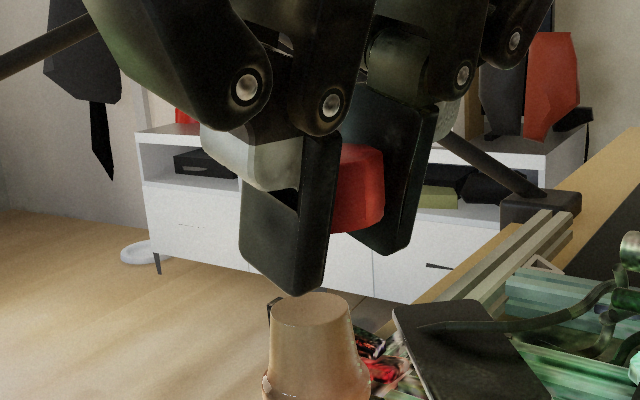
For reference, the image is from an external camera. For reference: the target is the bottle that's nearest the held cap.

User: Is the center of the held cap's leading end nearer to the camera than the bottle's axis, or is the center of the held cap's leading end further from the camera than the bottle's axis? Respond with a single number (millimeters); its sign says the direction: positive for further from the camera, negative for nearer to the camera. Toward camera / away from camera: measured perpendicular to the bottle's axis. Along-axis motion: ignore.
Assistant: 3.8

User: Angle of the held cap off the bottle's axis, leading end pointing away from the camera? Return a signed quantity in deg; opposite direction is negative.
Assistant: 0

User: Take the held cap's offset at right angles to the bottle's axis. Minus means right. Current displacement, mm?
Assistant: -6.4 mm

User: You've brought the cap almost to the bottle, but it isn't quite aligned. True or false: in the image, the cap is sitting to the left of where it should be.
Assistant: False

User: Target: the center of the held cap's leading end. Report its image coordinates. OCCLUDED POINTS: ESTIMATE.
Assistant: (330, 216)

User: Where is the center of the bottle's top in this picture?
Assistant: (309, 307)

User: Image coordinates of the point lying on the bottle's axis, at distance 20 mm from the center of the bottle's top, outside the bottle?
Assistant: (302, 225)

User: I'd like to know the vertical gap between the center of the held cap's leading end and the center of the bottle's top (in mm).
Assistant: 20.5 mm

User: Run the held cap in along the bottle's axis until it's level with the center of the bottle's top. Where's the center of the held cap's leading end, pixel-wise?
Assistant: (335, 298)

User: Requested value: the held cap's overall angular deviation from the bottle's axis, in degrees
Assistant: 1 deg
